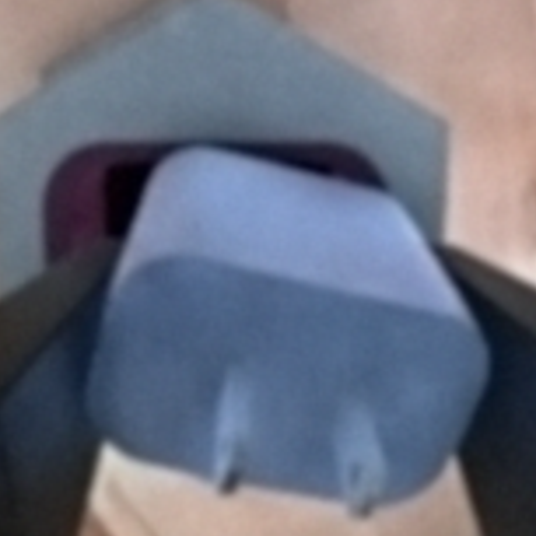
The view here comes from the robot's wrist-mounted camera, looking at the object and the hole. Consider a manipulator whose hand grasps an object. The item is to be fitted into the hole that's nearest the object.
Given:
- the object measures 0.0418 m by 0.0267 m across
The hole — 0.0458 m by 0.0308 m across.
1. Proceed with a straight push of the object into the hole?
Not yet. Tilt the object's back end 7° up in the image, pivoting on its leading end. Turn it 15° counterclockwise, as seen from its back end. Shift the object 8.8 mm left and 1.9 mm down in the image. Then push it straight in.
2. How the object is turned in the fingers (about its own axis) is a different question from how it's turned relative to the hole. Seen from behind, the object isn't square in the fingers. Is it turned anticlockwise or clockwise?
clockwise
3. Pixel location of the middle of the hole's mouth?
(215, 258)
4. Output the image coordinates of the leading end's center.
(272, 249)
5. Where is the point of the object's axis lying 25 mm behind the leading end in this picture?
(281, 321)
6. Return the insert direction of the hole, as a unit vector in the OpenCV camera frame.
[0.00, -0.13, 0.99]
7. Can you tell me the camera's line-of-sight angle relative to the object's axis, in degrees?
22
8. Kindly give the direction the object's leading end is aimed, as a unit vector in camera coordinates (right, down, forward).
[0.00, -0.25, 0.97]
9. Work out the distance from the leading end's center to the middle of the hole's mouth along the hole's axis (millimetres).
2.1
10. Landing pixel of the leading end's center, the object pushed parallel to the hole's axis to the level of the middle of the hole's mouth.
(271, 246)
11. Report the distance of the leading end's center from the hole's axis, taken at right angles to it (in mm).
9.0
